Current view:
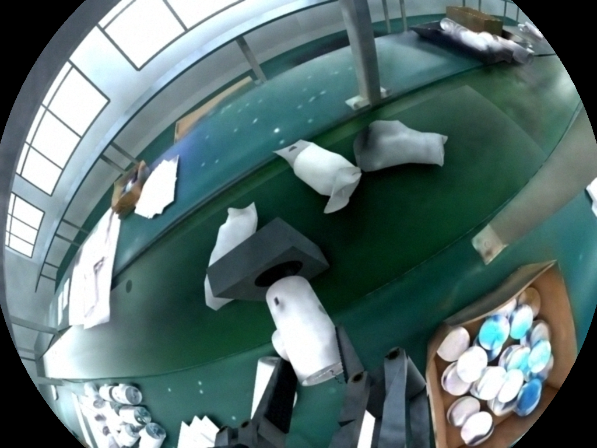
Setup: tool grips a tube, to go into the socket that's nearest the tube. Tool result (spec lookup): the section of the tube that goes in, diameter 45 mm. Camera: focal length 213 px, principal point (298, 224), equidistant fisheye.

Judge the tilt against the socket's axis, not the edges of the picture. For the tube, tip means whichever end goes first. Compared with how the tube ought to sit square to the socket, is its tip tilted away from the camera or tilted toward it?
Away from the camera
